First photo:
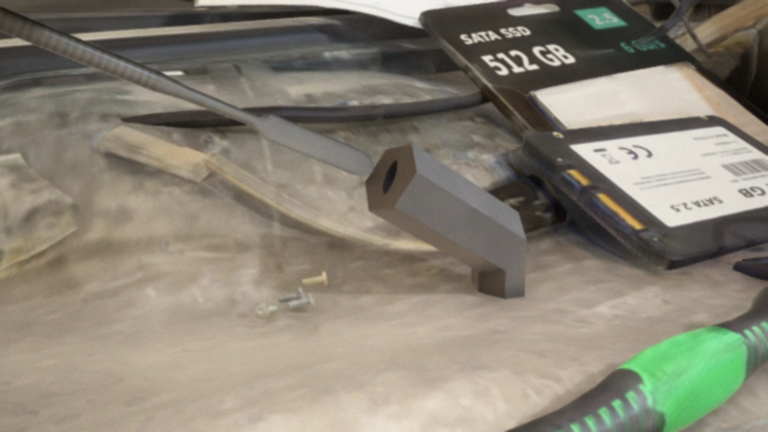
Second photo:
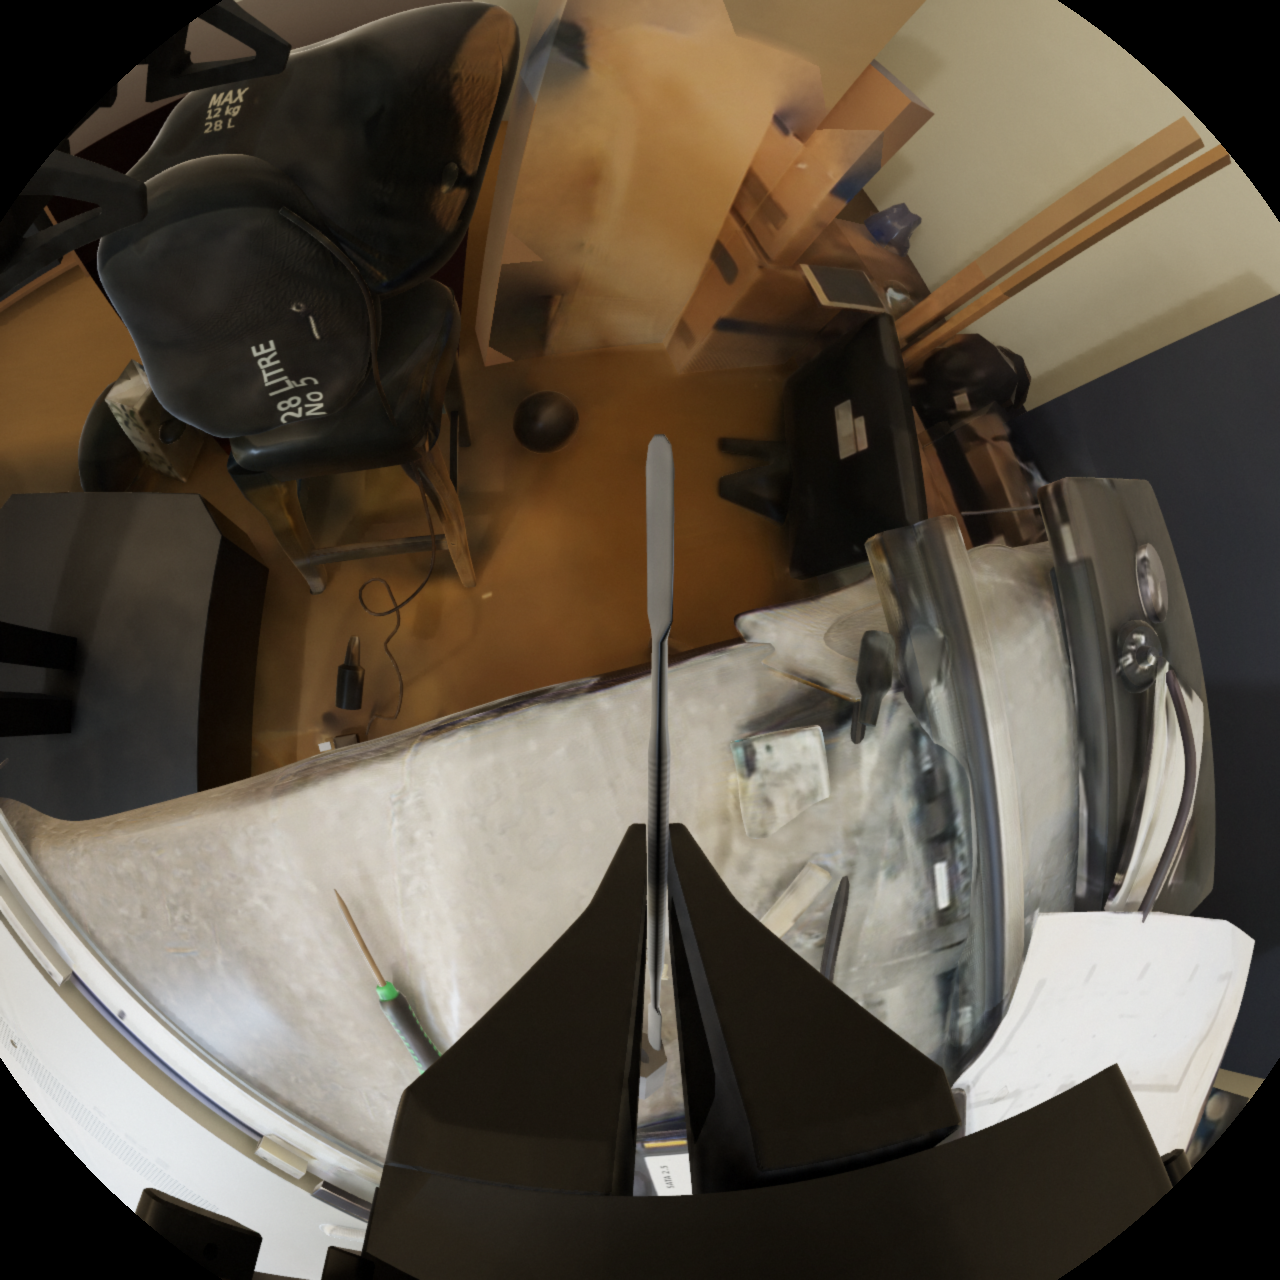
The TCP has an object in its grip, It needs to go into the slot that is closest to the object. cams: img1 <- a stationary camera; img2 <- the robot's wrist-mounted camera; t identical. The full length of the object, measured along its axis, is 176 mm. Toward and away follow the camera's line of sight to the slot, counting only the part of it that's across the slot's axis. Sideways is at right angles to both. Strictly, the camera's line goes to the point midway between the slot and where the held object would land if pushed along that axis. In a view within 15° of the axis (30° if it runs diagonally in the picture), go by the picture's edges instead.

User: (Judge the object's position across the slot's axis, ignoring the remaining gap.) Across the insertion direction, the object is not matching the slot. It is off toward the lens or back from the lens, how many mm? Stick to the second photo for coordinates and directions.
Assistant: Back from the lens, 1.8 mm.
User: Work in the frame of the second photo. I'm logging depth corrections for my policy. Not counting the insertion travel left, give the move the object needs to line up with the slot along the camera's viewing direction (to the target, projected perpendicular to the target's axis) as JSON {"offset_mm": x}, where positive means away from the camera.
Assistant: {"offset_mm": -1.8}
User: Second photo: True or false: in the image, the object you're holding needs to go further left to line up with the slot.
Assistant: True
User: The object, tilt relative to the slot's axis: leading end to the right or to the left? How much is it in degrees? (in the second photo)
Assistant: right, 1°
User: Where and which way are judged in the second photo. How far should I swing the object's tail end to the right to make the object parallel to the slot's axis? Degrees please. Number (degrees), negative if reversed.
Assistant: +1
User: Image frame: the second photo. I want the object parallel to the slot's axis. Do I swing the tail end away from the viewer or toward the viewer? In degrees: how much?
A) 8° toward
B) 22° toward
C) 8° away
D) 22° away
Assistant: A
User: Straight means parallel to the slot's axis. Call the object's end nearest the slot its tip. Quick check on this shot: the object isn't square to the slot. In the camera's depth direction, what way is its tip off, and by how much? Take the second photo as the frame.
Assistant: Toward the camera, 8°
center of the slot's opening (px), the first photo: (390, 177)
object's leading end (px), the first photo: (373, 168)
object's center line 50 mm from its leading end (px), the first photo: (175, 89)
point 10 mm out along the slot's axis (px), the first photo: (358, 158)
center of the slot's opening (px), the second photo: (640, 1053)
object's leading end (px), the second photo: (654, 1047)
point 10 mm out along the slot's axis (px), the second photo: (640, 1045)
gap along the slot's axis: 2.2 mm
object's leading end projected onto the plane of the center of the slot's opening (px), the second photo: (653, 1049)
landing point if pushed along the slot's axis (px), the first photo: (380, 172)
